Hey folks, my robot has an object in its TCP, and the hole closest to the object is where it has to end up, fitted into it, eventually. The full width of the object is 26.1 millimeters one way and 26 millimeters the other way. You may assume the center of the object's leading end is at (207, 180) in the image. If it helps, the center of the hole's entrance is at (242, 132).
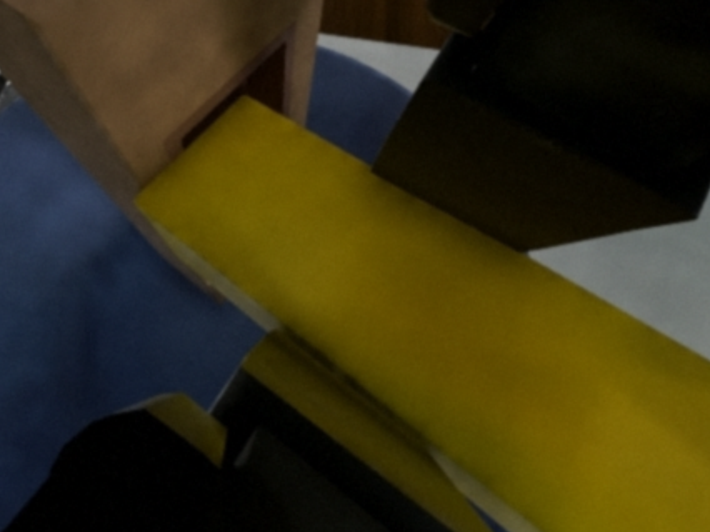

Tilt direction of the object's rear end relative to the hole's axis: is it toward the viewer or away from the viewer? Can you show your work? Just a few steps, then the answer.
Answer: Leading end at (207, 180)
50 mm back along its center line: (459, 359)
If it were straight, that would be at (451, 360)
The difference has a component of 8.0 px toward the viewer
At about 2.54 px/mm, that's 8.0 / 2.54 = 3.1 mm
Its rear end leans asin(3.1 / 50) = 4° that way, so its leading end points away from the viewer
Final answer: Toward
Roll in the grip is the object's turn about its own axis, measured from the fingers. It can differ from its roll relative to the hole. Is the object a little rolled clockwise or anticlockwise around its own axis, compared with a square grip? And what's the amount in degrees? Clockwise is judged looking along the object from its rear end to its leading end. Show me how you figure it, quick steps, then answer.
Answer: Across its leading end, its midline runs from (157, 232) to (250, 135)
Square in the fingers, that would run from (162, 237) to (248, 128)
So it's rolled about 12° clockwise
Final answer: Clockwise, 12 deg
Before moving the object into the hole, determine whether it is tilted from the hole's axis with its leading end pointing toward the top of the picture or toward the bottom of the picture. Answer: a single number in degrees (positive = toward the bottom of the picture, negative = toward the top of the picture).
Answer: +1
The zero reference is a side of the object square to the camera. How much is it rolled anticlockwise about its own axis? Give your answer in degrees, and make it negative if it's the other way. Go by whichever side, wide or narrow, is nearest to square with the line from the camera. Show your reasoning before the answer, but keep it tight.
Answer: Across its leading end, its midline runs from (157, 232) to (250, 135)
Square to the camera, that would run from (165, 238) to (246, 126)
So it's rolled about 17° clockwise
Final answer: -17
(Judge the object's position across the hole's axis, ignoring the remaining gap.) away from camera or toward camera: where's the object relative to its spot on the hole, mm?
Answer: toward camera, 3.9 mm
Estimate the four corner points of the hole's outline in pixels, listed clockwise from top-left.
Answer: (180, 139), (286, 40), (281, 127), (206, 209)
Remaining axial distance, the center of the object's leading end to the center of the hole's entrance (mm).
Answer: 1.5 mm
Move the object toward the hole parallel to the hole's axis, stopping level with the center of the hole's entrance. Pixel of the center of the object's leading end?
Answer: (201, 176)
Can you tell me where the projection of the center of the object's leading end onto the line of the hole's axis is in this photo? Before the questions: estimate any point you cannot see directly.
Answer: (248, 136)
